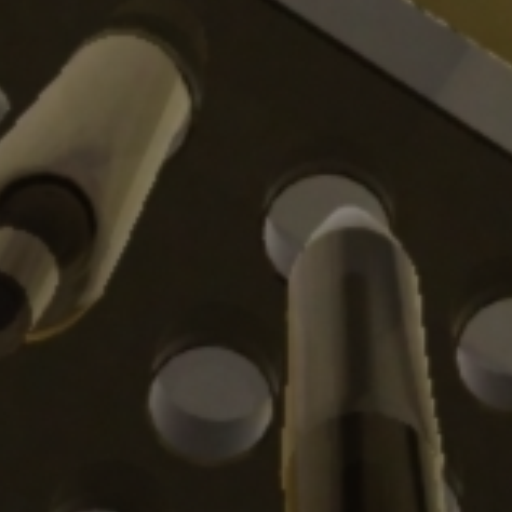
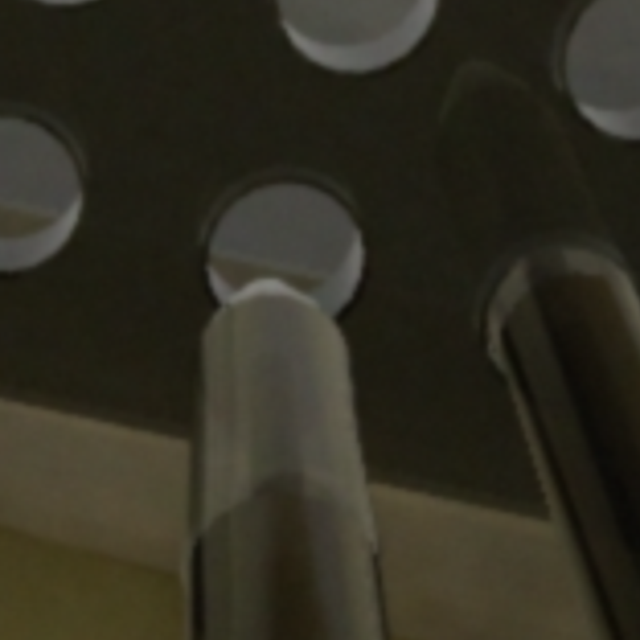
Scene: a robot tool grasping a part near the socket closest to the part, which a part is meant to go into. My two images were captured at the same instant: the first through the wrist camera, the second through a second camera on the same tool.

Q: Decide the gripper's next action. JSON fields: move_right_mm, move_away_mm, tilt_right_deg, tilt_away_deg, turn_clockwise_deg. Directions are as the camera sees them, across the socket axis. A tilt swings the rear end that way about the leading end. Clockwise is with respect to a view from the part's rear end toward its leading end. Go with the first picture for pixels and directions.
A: {"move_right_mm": -2.0, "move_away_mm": 1.8, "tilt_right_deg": -1, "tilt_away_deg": -1, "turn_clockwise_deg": 0}
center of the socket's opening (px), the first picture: (326, 235)
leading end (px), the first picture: (349, 223)
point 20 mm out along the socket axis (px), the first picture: (323, 310)
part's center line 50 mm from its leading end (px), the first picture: (361, 454)
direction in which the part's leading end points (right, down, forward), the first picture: [-0.06, -0.39, 0.92]
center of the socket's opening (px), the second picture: (285, 260)
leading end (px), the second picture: (267, 301)
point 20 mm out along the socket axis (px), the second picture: (300, 348)
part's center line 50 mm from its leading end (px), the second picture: (280, 552)
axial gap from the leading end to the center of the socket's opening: 2.0 mm
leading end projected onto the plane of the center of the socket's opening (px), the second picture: (265, 292)
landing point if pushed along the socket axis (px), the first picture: (350, 216)
